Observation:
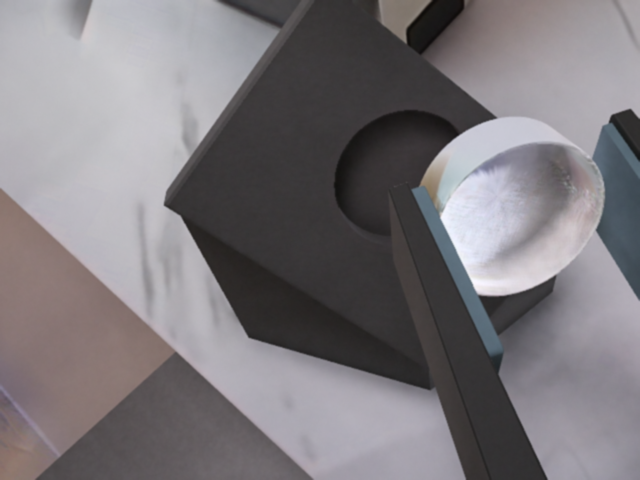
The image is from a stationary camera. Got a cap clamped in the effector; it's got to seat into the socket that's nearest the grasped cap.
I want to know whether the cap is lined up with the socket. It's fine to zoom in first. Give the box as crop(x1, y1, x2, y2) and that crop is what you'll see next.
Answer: crop(280, 0, 640, 360)
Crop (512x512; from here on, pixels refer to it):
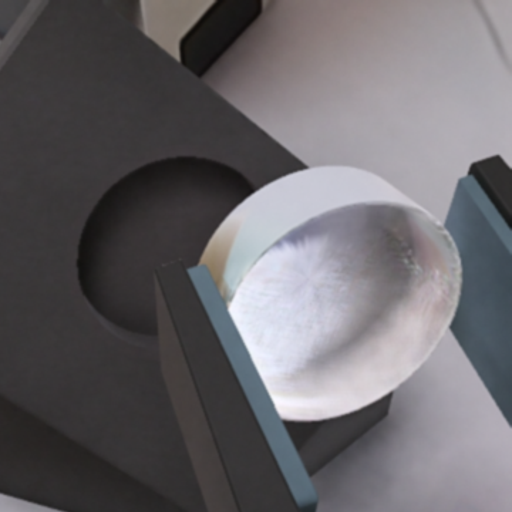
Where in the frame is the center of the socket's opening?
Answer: [178, 257]
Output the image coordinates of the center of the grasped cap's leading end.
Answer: [303, 273]
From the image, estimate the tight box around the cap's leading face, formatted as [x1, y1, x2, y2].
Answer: [191, 164, 412, 369]
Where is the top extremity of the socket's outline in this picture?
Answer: [183, 156]
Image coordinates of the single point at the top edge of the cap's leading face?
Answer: [326, 164]
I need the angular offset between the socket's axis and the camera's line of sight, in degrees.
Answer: 23
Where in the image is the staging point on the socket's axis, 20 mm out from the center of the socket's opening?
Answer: [204, 292]
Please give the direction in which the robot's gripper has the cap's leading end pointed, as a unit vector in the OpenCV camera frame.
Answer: [-0.23, -0.55, 0.80]
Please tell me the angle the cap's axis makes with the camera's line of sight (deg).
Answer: 41
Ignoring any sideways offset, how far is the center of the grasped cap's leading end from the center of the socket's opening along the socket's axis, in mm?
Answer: 38.1 mm
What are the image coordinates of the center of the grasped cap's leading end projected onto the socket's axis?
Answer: [232, 331]
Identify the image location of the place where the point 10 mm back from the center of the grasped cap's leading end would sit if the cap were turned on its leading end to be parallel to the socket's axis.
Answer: [326, 295]
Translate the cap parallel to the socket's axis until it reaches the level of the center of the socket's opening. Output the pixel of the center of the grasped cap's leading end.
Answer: [236, 208]
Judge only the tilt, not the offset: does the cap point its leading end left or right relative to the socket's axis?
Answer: left
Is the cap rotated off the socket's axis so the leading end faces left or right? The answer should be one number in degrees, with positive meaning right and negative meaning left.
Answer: -6
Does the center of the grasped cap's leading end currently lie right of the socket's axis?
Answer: yes
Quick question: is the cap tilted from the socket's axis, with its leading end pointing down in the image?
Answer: no
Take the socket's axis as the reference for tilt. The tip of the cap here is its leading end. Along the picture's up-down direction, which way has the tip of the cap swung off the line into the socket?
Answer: Upward
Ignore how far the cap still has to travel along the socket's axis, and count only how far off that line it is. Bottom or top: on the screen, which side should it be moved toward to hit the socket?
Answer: bottom
